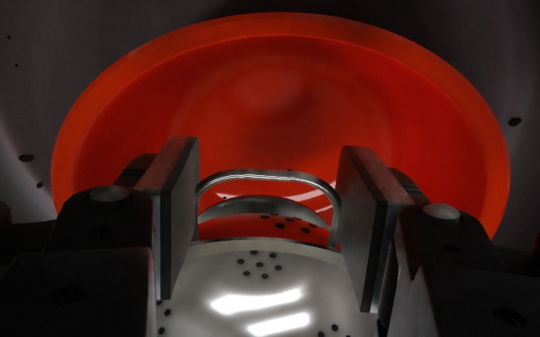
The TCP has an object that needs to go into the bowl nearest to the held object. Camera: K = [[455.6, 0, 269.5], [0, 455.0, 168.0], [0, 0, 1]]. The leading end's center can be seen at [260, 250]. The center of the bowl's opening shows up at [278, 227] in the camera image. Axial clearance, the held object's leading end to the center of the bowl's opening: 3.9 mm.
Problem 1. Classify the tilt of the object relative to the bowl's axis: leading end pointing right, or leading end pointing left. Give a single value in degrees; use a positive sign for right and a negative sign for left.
0
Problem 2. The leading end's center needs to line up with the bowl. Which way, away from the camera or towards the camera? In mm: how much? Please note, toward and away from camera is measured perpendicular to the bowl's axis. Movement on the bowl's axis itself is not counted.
8.6 mm towards
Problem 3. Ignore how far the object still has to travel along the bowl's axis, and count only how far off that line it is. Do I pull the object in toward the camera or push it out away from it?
Pull it in toward the camera, 8.6 mm.
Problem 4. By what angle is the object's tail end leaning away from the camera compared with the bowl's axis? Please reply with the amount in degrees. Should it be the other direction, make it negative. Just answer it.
-2
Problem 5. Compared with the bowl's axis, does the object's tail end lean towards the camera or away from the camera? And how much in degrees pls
2° towards
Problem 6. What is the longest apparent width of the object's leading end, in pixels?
151
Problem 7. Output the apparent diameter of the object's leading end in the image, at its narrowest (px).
101
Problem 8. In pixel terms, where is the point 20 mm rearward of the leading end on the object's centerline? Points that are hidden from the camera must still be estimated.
[258, 294]
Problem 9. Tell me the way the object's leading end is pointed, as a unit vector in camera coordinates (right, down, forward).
[0.01, -0.63, 0.78]
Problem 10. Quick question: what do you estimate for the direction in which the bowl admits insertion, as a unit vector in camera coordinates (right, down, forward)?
[0.01, -0.65, 0.76]
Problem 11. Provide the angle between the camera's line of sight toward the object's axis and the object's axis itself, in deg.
49
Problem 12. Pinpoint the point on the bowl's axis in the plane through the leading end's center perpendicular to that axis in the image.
[278, 235]
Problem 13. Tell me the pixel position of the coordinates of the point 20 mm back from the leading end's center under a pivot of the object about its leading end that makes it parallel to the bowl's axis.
[258, 296]
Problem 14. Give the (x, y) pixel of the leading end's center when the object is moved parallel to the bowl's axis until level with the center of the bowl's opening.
[260, 242]
